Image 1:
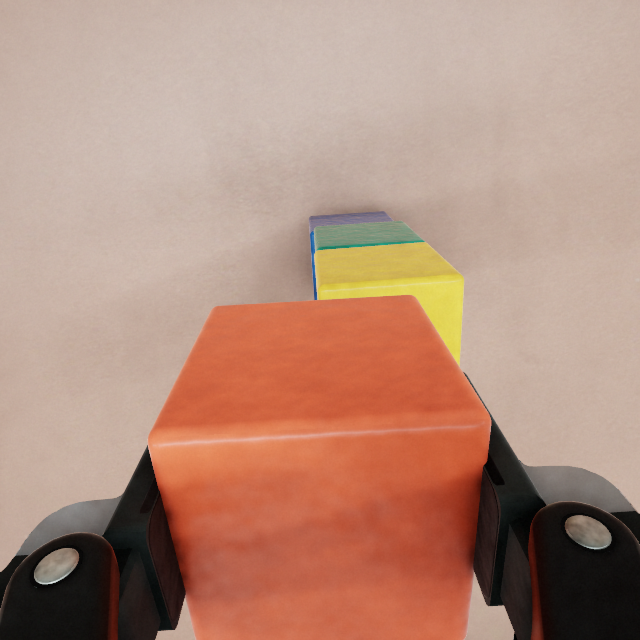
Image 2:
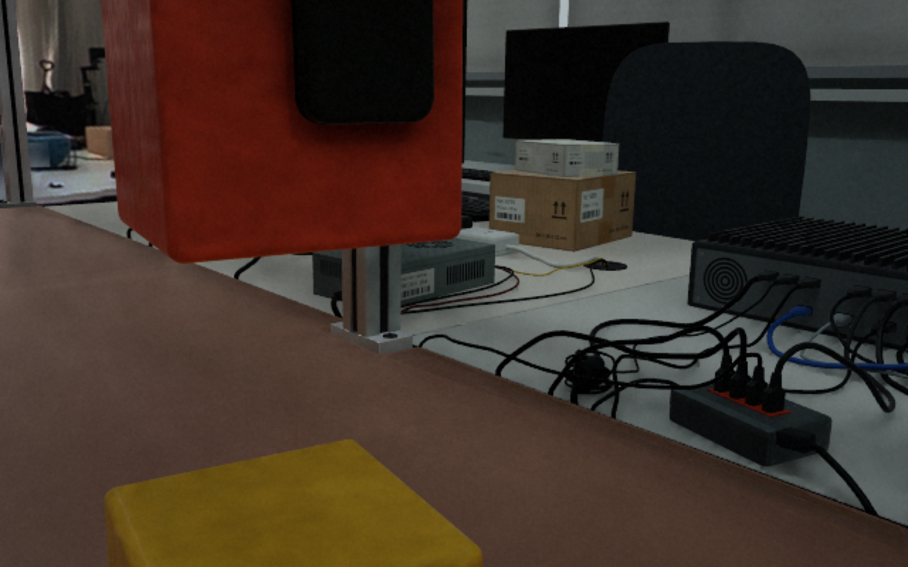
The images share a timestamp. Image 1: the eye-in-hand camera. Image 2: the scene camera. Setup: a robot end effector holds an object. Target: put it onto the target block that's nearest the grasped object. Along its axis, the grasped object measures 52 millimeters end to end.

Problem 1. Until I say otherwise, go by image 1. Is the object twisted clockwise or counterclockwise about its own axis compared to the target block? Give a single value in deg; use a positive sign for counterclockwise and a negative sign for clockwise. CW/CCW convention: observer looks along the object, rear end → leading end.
-1
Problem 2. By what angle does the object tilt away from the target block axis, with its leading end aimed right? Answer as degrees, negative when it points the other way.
1
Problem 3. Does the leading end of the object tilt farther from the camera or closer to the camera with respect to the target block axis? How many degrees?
0°
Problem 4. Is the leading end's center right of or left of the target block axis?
left
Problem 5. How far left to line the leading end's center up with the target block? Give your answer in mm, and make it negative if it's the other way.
-24.7
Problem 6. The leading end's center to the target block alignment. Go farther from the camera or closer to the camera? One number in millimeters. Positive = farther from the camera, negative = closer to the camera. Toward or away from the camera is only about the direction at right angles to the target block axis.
15.6
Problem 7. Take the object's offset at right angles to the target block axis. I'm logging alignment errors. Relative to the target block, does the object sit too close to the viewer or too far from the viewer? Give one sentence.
It sits too close to the viewer.
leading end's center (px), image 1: [319, 387]
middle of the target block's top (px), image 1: [392, 345]
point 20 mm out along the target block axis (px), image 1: [404, 373]
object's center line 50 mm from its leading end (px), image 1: [327, 548]
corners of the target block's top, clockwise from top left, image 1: [318, 287], [465, 276], [459, 397], [327, 408]
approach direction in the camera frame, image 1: [-0.04, -0.39, 0.92]
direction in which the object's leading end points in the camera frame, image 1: [-0.03, -0.40, 0.92]
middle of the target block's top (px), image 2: [282, 513]
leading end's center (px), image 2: [282, 232]
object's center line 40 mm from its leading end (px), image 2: [273, 9]
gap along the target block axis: 42.5 mm
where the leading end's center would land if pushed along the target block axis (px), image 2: [288, 442]
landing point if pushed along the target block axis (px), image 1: [314, 324]
